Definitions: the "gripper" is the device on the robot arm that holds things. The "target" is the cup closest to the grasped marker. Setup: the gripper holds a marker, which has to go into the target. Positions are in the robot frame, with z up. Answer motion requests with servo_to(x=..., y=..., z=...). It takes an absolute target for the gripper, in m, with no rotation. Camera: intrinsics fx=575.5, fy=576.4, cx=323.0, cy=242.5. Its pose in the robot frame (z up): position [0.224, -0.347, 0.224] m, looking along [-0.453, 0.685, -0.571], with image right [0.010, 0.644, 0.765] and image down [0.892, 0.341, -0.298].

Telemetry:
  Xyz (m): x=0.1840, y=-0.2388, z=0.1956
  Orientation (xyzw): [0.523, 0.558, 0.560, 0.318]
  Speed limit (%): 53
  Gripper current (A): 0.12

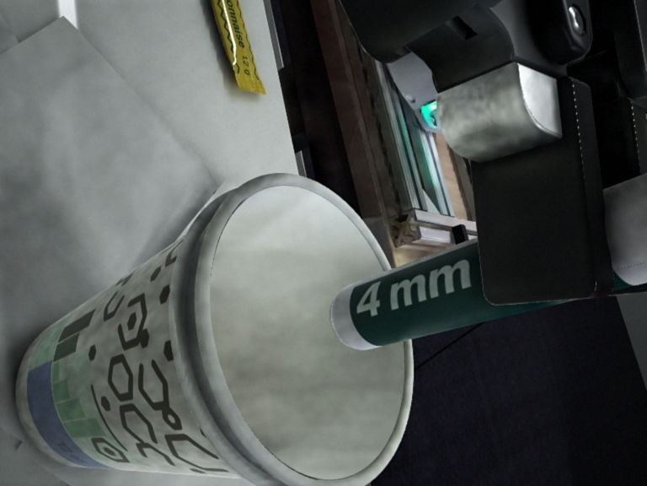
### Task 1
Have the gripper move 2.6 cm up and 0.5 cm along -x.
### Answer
servo_to(x=0.1790, y=-0.2388, z=0.2216)
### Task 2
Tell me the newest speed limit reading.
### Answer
53%
